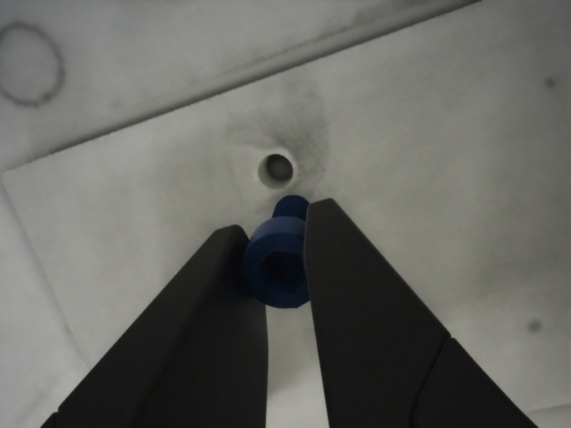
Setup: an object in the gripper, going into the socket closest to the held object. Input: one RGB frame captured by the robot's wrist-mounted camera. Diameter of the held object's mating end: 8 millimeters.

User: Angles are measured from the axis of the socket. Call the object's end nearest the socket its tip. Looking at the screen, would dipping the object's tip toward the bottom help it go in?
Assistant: Yes
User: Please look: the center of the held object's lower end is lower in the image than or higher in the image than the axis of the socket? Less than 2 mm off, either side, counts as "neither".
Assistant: Lower
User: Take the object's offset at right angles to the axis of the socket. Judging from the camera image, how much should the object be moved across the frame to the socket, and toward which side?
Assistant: 6.6 mm toward the left
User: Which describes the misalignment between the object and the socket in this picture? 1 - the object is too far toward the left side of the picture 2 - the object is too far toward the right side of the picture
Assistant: 2
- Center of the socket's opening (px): [275, 171]
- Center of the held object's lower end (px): [293, 212]
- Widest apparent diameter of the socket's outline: 35 px
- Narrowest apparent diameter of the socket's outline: 34 px
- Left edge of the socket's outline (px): [258, 171]
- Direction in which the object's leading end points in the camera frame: [0.08, -0.32, 0.94]
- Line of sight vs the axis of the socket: 11°
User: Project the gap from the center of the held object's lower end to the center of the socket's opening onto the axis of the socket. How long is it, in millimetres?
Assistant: Can't tell exactly from nearly end-on: probably 12 to 24 mm. A look from the side would help.
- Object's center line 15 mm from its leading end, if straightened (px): [285, 231]
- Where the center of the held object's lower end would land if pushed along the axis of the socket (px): [300, 194]
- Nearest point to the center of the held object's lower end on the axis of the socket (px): [262, 184]
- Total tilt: 6°
